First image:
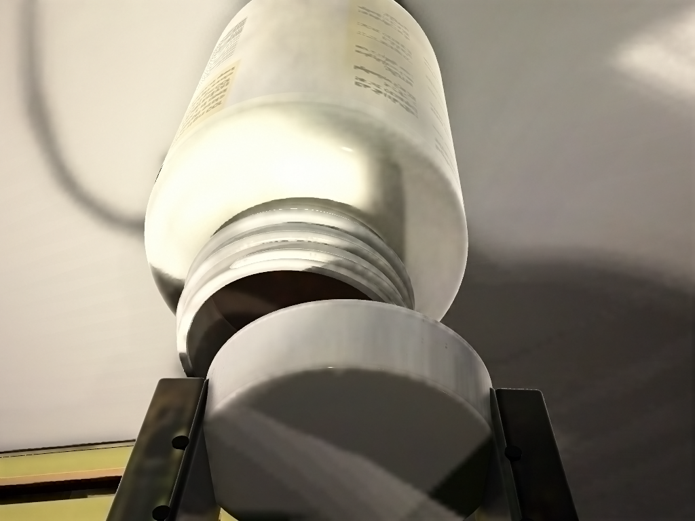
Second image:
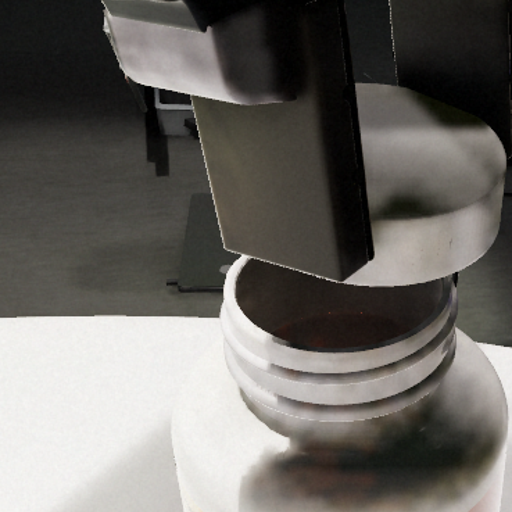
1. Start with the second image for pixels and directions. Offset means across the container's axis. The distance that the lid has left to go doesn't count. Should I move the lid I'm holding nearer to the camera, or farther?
I should move it nearer.

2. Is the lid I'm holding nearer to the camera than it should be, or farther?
It's farther than it should be.

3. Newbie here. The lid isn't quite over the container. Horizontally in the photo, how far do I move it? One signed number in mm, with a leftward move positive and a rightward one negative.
+5.3 mm

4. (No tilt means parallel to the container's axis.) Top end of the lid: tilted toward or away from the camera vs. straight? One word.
toward

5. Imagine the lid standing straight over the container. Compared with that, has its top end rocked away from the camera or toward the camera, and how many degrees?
Toward the camera, 2 degrees.

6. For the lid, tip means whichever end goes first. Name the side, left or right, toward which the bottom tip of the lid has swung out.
left

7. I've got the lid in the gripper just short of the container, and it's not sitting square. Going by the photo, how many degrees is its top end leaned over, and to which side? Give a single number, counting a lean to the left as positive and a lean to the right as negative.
-3°

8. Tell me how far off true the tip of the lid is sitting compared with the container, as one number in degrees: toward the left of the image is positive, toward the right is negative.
3°
